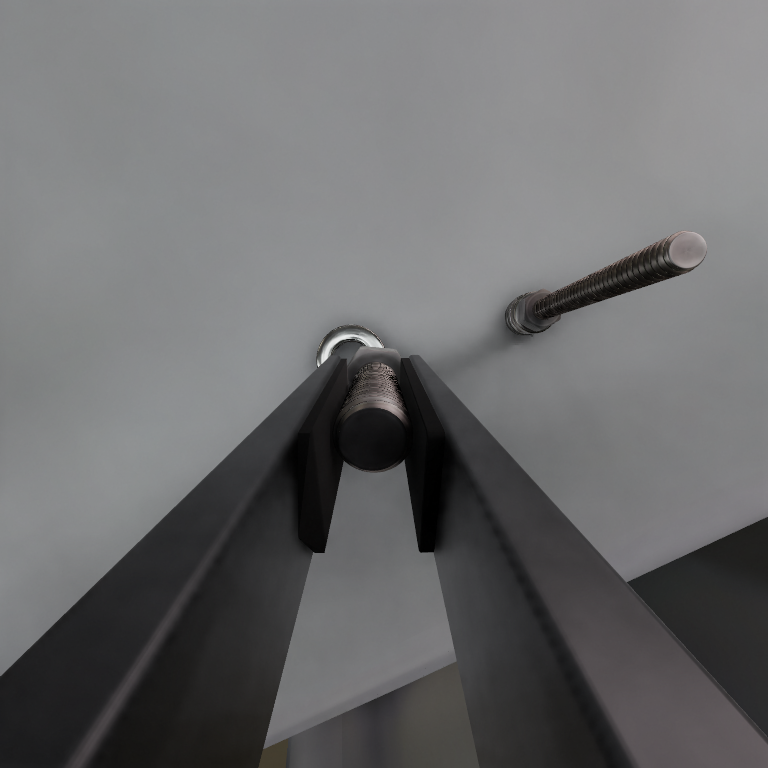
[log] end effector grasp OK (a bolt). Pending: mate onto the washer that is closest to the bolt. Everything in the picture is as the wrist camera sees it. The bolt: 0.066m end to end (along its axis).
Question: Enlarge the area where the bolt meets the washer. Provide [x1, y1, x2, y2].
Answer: [260, 290, 470, 500]
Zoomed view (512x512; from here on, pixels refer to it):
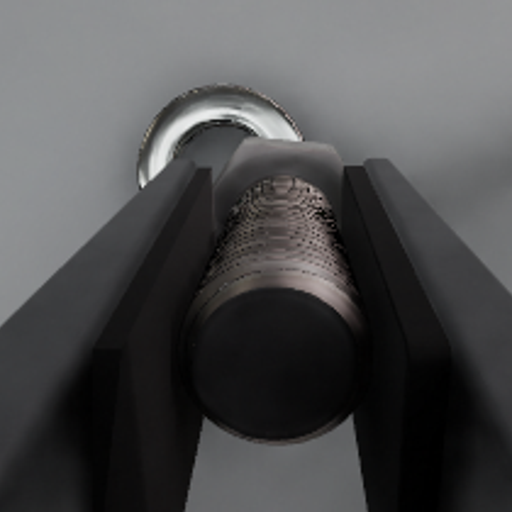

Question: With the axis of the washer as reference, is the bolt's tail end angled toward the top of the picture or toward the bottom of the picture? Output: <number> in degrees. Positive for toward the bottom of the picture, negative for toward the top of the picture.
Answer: 10

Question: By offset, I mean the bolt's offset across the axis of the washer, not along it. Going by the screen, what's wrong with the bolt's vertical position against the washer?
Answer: It's low

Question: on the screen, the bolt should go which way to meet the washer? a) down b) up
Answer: b

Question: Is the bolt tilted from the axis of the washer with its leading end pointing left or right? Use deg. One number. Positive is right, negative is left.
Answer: -4

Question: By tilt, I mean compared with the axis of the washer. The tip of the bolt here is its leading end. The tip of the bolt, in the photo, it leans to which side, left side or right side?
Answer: left

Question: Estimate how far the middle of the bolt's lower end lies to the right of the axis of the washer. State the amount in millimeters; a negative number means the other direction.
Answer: 13

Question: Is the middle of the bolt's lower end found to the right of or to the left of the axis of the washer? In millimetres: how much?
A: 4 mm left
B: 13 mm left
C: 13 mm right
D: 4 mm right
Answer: C
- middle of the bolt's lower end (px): (283, 213)
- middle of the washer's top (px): (222, 172)
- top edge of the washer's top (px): (221, 82)
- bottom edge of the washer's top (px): (223, 260)
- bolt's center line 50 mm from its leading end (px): (278, 304)
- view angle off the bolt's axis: 12°
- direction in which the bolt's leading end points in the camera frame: [-0.02, -0.24, 0.97]

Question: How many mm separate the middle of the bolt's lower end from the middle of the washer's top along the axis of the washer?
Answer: Unclear when looking along the axis: probably 0 to 8 mm. A look from the side would settle it.
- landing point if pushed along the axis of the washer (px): (284, 213)
